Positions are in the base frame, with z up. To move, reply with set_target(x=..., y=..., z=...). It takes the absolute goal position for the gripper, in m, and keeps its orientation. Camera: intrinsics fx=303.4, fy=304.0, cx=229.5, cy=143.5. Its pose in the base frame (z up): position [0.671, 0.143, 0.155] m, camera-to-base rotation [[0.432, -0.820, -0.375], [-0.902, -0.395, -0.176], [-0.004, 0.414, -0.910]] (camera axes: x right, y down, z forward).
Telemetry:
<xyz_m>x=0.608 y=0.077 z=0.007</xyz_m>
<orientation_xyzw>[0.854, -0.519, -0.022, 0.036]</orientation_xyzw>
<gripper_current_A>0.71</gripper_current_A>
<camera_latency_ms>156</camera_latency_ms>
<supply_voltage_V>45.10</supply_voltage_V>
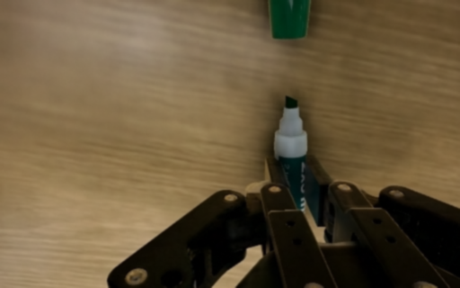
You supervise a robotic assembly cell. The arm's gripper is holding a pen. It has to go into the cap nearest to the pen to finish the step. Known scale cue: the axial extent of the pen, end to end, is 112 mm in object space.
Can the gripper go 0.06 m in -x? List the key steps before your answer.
Now at x=0.608 y=0.077 z=0.007
Move by x=-0.060 y=0.000 z=0.000
x: 0.608 - 0.060 = 0.548
y: 0.077 + 0.000 = 0.077
z: 0.007 + 0.000 = 0.007
So: set_target(x=0.548, y=0.077, z=0.007)
